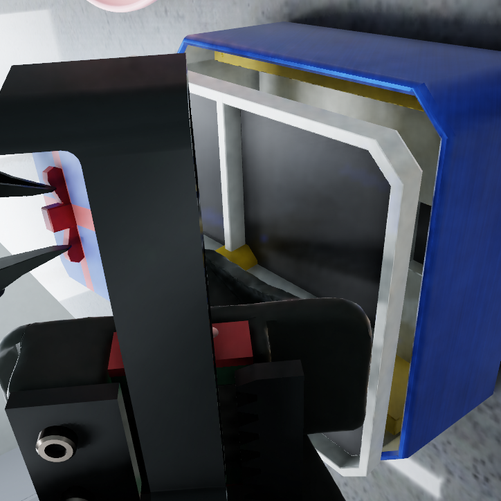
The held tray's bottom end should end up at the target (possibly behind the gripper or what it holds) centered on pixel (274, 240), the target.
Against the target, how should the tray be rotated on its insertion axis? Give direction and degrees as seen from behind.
Anticlockwise 3°

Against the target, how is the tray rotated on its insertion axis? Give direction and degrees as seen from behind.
Clockwise 3°

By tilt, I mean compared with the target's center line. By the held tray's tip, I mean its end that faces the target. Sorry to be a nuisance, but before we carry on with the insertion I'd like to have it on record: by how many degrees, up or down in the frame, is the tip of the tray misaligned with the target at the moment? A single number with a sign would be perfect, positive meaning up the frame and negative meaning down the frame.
+7°

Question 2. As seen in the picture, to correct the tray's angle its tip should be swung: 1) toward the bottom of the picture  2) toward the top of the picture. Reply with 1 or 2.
1

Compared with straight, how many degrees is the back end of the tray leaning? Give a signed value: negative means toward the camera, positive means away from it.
-4°

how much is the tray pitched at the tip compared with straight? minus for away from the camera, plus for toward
-4°

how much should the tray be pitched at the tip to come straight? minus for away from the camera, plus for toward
+4°

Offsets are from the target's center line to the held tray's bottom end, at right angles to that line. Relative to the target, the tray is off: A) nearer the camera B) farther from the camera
A

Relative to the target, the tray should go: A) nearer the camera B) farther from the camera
B

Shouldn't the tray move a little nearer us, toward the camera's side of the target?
No

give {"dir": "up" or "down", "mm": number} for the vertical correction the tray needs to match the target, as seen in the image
{"dir": "up", "mm": 2}

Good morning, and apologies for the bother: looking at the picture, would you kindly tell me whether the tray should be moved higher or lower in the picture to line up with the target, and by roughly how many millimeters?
Higher, by 2 mm
